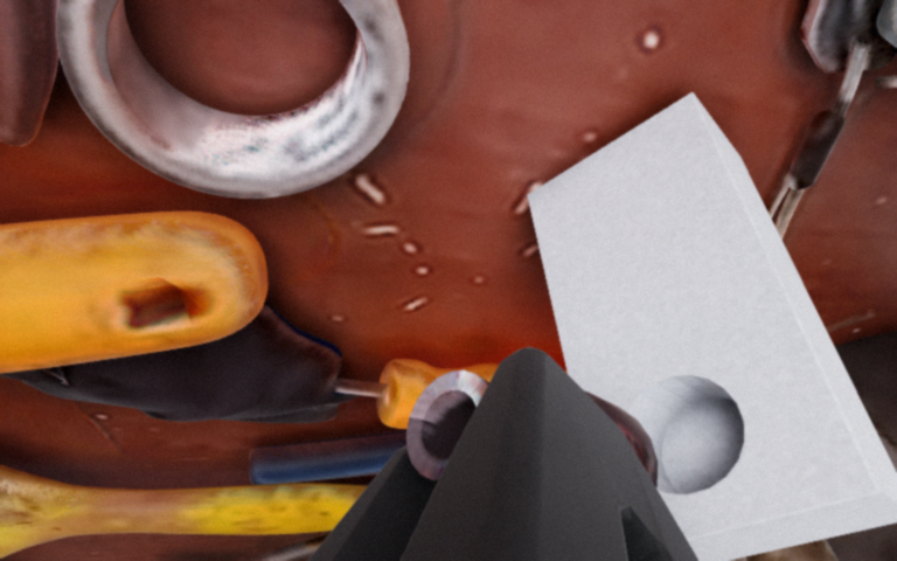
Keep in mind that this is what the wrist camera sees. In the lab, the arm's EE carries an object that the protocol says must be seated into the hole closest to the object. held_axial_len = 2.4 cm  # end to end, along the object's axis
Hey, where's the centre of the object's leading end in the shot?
(592, 475)
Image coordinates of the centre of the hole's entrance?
(679, 433)
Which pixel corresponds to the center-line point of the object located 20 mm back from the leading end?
(483, 434)
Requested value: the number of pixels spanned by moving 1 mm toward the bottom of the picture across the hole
6.6
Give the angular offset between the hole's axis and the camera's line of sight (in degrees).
26°
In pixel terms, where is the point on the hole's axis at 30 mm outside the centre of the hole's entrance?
(574, 381)
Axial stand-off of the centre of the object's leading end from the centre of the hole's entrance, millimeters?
31 mm
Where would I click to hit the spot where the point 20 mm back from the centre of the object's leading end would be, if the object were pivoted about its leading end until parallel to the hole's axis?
(479, 438)
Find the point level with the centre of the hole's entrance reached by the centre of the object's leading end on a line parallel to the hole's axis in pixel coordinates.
(703, 511)
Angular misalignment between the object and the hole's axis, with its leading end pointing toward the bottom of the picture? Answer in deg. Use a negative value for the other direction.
1
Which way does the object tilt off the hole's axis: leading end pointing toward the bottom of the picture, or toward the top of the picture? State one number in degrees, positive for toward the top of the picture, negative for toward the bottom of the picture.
-1
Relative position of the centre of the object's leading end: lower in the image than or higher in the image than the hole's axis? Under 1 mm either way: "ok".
Lower
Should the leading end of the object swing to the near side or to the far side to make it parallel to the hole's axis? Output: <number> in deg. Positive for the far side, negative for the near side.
-1
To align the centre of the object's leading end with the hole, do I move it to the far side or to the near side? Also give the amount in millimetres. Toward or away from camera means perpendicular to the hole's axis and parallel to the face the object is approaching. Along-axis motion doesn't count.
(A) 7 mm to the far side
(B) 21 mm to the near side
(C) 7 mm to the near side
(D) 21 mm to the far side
A
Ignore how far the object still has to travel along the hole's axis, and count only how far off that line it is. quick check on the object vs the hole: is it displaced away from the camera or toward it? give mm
toward the camera, 7 mm
